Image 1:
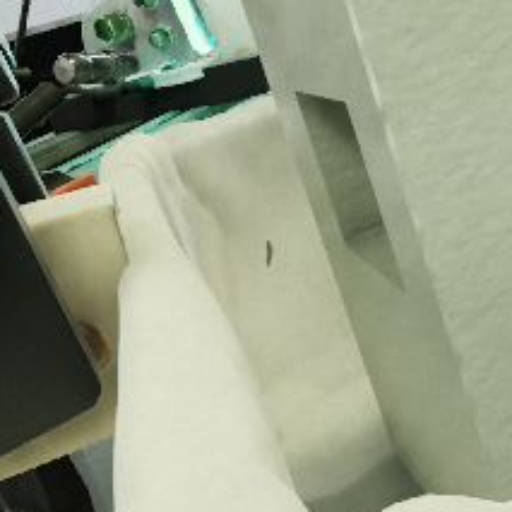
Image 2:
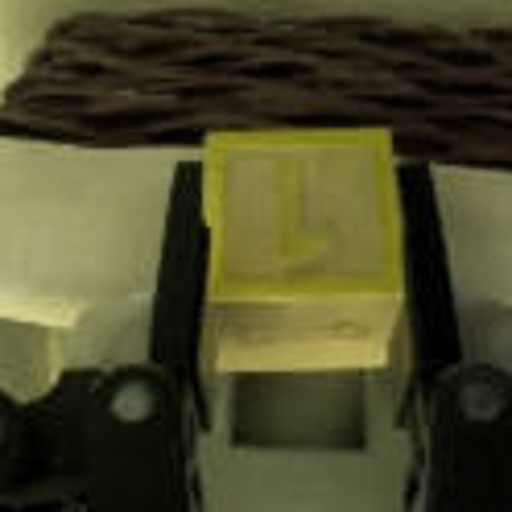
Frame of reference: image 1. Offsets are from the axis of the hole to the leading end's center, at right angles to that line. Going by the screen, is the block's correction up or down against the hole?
The correction is up on the screen.

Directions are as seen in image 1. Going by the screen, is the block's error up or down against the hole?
The error is down on the screen.

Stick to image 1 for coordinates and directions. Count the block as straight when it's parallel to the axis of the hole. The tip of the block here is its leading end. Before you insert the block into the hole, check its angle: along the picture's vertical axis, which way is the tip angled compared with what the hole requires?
Down

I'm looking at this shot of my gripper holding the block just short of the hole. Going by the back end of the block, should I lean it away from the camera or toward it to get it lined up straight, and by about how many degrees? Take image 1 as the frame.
Away from the camera, 2°
